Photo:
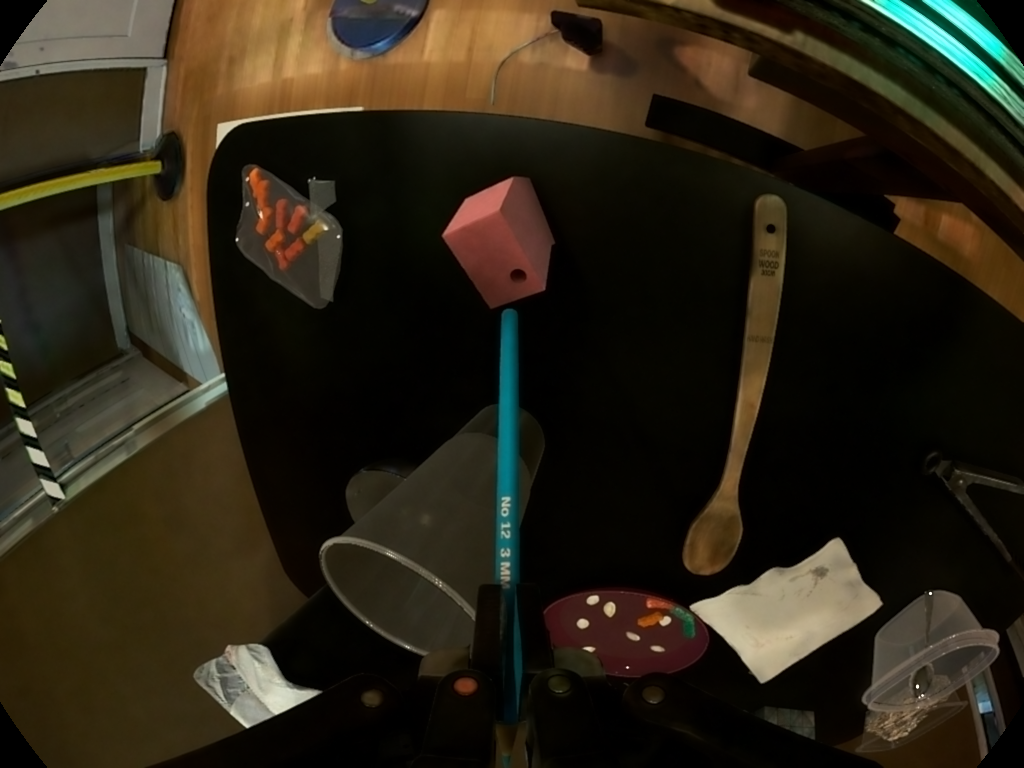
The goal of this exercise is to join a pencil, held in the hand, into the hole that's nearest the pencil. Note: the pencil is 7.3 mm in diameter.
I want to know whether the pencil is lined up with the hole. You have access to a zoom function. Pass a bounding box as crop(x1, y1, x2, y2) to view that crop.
crop(460, 250, 570, 360)
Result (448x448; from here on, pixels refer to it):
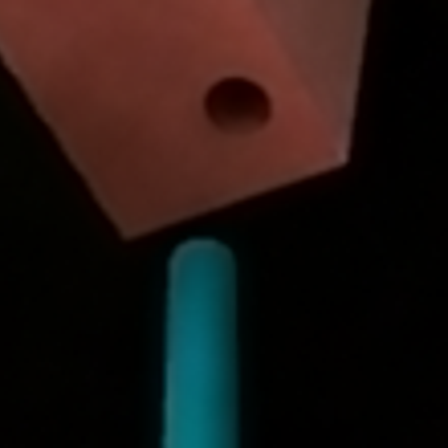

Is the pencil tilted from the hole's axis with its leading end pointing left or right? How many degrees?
9° left

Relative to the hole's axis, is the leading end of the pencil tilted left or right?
left

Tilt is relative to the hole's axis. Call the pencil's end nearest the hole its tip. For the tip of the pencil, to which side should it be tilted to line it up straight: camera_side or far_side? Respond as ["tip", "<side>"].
["tip", "far_side"]

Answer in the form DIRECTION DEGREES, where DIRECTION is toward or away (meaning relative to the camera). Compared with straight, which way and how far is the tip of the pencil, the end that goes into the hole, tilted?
toward 5

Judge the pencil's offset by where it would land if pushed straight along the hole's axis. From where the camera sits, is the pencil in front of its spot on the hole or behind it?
behind

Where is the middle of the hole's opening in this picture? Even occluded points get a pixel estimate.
[237, 106]

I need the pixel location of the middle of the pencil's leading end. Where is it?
[203, 259]

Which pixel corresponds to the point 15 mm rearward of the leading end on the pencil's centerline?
[202, 357]

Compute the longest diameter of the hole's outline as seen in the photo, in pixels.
70

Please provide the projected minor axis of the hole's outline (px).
58

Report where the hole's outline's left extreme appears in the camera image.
[203, 98]

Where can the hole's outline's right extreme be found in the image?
[271, 114]

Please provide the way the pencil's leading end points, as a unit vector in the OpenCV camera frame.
[0.00, -0.80, 0.60]

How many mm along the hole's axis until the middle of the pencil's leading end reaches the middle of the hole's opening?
30.0 mm

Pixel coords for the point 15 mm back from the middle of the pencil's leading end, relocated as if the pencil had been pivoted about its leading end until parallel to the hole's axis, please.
[182, 344]

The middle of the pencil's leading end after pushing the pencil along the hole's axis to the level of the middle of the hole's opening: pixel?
[237, 117]

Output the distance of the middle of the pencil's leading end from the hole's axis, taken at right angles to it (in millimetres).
1.7
